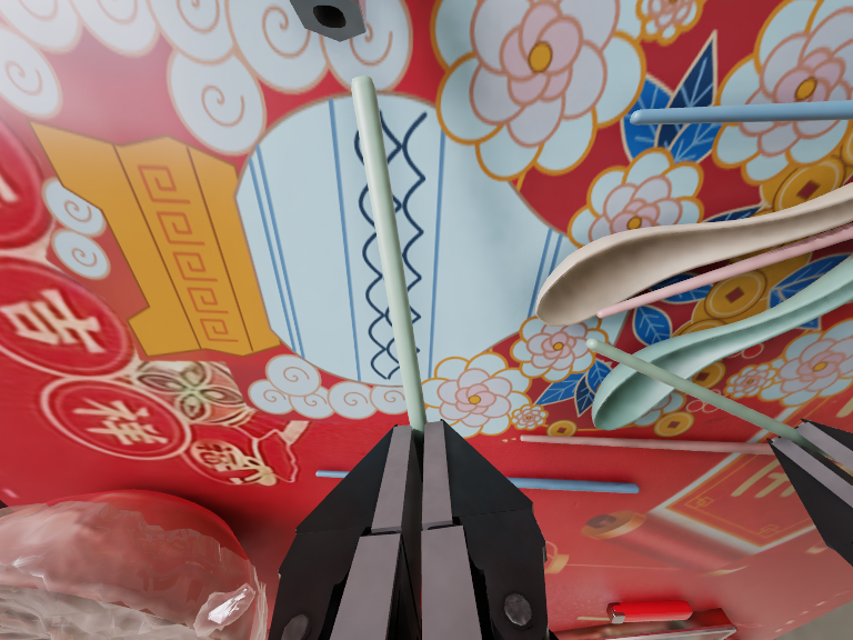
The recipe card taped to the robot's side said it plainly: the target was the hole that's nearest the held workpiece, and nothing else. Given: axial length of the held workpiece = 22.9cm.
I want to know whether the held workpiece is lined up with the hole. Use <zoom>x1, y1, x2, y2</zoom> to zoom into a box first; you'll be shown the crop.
<zoom>230, 0, 500, 270</zoom>
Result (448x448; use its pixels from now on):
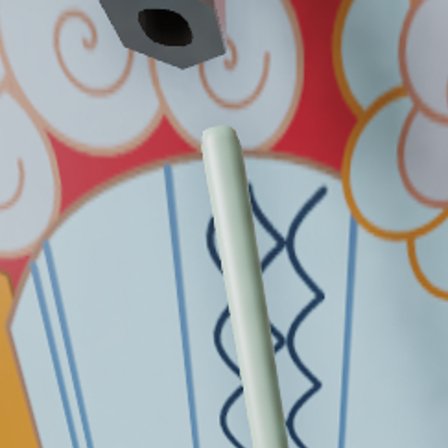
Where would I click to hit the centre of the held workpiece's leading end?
(219, 131)
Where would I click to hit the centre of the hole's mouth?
(166, 28)
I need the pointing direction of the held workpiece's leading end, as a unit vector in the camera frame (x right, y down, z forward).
[-0.14, -0.97, -0.22]
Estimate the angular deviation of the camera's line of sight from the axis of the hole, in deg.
60.9
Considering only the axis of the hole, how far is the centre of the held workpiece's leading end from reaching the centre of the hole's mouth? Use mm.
11.5 mm
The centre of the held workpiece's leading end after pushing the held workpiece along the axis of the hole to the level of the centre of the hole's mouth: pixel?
(217, 34)
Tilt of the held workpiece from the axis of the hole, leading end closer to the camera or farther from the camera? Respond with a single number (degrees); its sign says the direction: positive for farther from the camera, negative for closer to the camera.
+6.8
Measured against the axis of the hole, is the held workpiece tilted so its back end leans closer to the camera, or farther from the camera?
closer
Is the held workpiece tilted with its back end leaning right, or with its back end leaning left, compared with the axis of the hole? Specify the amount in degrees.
8.8° right
